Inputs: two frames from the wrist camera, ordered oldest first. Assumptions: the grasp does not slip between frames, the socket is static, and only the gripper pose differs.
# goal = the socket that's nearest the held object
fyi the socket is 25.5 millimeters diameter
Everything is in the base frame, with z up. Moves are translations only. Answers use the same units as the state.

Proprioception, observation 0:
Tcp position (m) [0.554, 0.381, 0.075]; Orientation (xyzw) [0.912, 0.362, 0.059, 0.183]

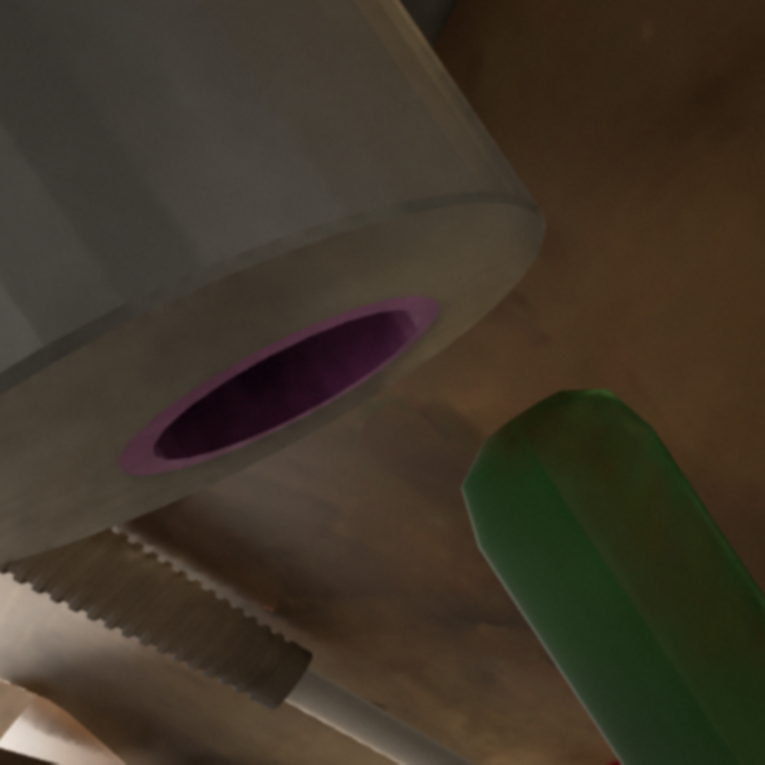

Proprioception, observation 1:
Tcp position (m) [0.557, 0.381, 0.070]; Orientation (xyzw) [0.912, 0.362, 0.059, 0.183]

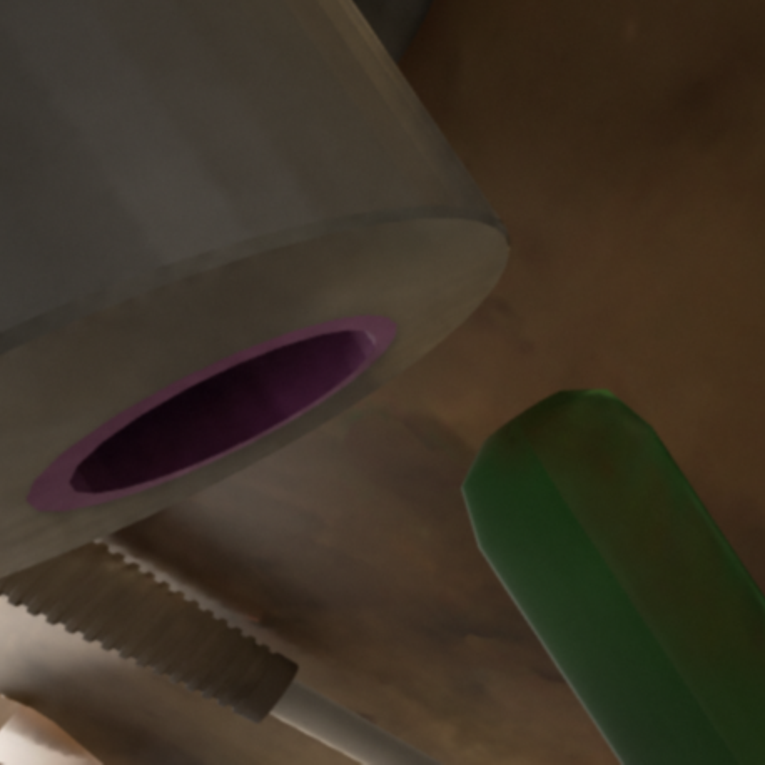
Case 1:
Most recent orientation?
[0.912, 0.362, 0.059, 0.183]
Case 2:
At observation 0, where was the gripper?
[0.554, 0.381, 0.075]
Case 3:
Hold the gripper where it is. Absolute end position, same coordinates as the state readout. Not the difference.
[0.557, 0.381, 0.070]
